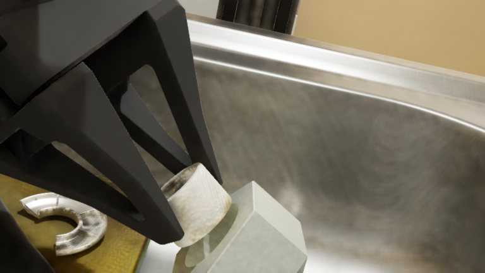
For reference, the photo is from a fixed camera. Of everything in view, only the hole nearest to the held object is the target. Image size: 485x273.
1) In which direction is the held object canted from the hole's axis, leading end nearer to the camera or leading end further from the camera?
further
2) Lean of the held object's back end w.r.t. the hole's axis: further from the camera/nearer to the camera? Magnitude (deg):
nearer, 2°
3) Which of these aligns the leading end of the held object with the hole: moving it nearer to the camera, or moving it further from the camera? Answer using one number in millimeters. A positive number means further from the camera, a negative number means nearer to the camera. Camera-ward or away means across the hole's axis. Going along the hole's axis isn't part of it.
-1.8
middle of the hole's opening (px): (211, 234)
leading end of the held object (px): (204, 221)
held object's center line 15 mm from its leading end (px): (181, 195)
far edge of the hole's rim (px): (203, 227)
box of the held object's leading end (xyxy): [177, 197, 232, 248]
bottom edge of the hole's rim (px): (185, 265)
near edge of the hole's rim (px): (220, 242)
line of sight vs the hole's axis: 73°
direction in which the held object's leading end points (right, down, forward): [0.62, 0.75, 0.22]
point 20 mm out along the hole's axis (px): (174, 203)
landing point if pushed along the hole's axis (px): (213, 229)
